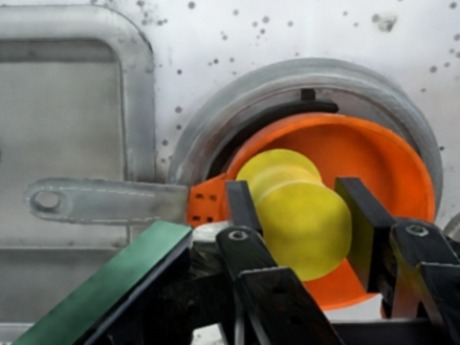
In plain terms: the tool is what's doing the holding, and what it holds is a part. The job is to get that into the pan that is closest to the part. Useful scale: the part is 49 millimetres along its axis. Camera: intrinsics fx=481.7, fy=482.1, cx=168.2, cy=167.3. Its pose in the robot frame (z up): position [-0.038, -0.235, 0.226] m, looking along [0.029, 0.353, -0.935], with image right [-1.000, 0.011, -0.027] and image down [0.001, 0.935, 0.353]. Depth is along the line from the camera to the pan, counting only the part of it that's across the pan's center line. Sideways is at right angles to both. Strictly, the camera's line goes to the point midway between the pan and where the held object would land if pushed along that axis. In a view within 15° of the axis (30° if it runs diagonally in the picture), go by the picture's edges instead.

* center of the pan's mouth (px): (322, 220)
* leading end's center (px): (277, 191)
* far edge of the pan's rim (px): (361, 295)
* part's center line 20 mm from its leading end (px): (287, 210)
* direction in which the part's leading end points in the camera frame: [0.04, -0.27, 0.96]
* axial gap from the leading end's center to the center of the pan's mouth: 0.0064 m
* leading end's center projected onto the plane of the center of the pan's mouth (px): (274, 185)

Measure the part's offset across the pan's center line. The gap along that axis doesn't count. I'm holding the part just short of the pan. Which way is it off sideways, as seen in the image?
Left.

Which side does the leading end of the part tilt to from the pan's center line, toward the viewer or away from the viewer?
away

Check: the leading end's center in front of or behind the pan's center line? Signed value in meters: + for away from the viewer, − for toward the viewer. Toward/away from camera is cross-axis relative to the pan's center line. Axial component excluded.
-0.0241

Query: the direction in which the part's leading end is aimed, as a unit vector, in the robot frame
[-0.01, 0.08, -1.00]

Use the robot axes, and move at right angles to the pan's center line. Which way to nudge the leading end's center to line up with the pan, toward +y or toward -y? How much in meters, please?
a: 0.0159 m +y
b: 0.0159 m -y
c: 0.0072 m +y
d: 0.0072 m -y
a

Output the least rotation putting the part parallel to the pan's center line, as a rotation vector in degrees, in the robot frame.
[-5, -1, 0]
